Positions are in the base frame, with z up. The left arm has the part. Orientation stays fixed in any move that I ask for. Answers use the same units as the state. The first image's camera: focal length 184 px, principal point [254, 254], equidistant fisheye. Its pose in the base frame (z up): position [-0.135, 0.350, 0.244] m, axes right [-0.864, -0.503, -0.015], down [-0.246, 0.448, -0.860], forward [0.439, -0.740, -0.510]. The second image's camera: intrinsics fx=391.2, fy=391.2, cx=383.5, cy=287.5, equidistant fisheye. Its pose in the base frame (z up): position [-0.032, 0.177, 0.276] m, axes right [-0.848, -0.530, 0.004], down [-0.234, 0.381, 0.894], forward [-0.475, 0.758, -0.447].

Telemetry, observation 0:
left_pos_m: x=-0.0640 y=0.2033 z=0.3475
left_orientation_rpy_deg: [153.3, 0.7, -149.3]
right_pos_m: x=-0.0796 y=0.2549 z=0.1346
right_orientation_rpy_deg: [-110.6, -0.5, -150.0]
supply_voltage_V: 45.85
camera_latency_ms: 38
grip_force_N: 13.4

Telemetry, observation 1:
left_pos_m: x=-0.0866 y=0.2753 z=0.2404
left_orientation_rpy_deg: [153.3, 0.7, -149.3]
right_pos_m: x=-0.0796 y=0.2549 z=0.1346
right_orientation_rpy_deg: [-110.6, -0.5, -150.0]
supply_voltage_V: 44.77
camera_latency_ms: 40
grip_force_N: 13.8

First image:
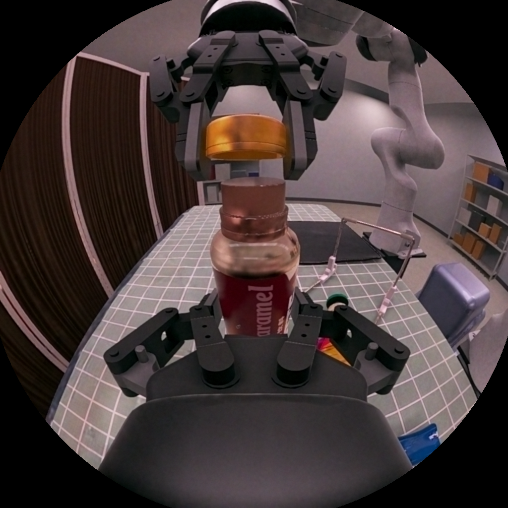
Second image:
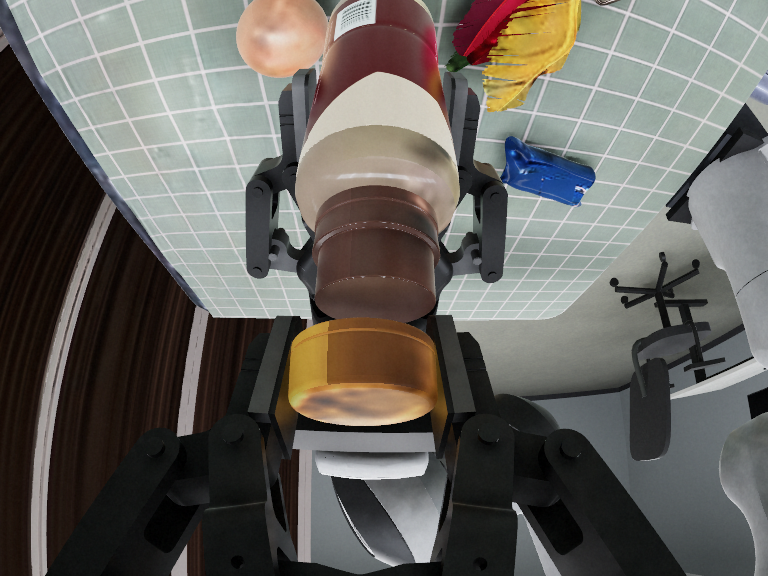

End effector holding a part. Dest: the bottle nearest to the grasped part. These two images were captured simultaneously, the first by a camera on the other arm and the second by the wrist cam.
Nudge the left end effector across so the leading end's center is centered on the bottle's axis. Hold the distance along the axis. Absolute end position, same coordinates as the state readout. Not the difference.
x=-0.0880 y=0.2712 z=0.2404
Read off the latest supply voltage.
44.77 V
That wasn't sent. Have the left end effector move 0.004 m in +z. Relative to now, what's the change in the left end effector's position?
x=0.0000 y=0.0000 z=0.0040
